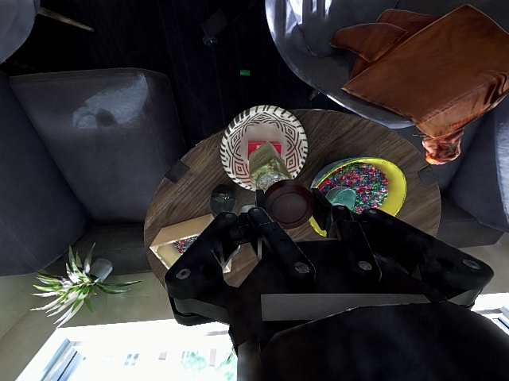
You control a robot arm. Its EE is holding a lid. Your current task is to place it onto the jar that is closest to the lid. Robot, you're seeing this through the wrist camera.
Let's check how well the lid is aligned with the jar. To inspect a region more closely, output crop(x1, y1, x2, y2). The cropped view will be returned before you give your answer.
crop(240, 130, 340, 230)
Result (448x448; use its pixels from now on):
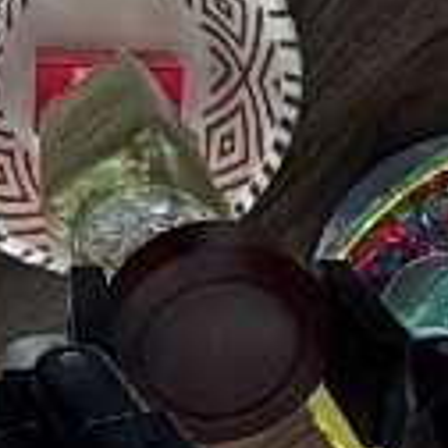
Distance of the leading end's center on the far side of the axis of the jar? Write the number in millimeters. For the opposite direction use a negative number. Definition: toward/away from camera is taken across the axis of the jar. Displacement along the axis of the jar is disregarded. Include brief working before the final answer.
Leading end at (207, 319), jar at (148, 255)
Gap along the axis ≈ 41.5 mm
Pushed straight on, it lands at (176, 231)
Its miss has a component of 15.3 px closer to the camera
Scale that way ≈ 3.53 px/mm
Offset = 15.3 / 3.53 = 4.3 mm
=> -4.3
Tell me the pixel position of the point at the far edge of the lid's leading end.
(232, 403)
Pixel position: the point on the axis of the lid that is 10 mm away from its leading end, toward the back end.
(217, 346)
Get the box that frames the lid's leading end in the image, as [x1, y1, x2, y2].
[99, 218, 316, 408]
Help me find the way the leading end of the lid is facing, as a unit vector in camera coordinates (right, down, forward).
[-0.03, -0.47, 0.88]
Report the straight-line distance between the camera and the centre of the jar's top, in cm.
20.6 cm
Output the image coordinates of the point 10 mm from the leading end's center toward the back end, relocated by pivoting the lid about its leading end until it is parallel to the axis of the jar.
(217, 346)
